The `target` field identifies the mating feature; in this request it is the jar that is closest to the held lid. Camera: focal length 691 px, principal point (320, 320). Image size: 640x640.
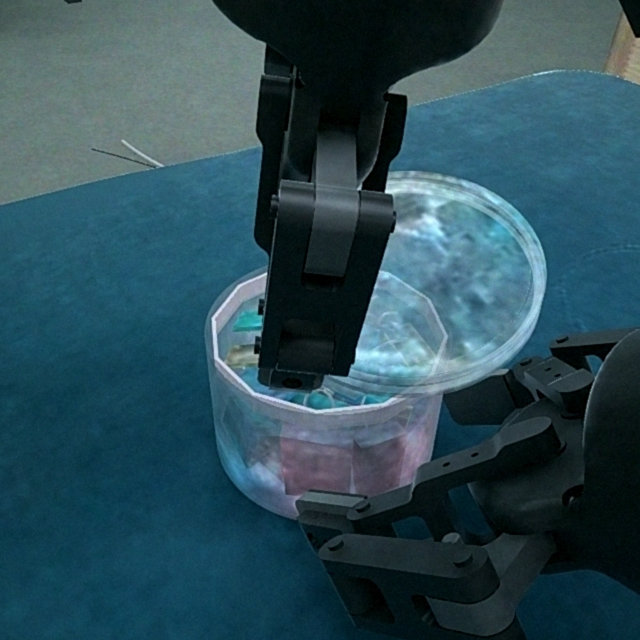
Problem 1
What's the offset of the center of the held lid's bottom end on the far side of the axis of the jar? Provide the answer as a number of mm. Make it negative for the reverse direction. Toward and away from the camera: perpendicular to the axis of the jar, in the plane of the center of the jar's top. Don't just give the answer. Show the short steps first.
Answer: Leading end at (403, 283), jar at (328, 327)
Gap along the axis ≈ 19.9 mm
Pushed straight on, it lands at (398, 324)
Its miss has a component of 8.5 px away from the camera
Scale that way ≈ 1.59 px/mm
Offset = 8.5 / 1.59 = 5.3 mm
Answer: 5.3
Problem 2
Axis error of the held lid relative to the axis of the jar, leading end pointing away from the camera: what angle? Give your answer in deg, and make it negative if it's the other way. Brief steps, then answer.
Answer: Leading end at (403, 283)
10 mm back along its center line: (403, 266)
If it were straight, that would be at (406, 261)
The difference has a component of 3.7 px towards the camera
At about 1.51 px/mm, that's 3.7 / 1.51 = 2.5 mm
Its back end leans asin(2.5 / 10) = 14° that way, so its leading end points away from the camera
Answer: 14
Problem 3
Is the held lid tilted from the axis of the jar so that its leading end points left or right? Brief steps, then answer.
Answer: Leading end at (403, 283)
10 mm back along its center line: (403, 266)
If it were straight, that would be at (406, 261)
The difference has a component of 2.5 px left
At about 2.71 px/mm, that's 2.5 / 2.71 = 0.9 mm
Its back end leans asin(0.9 / 10) = 5° that way, so its leading end points right
Answer: right
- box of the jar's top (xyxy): [211, 261, 445, 412]
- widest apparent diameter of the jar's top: 234 px
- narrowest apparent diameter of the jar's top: 151 px
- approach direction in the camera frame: [-0.02, 0.78, 0.63]
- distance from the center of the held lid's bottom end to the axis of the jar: 28.2 mm
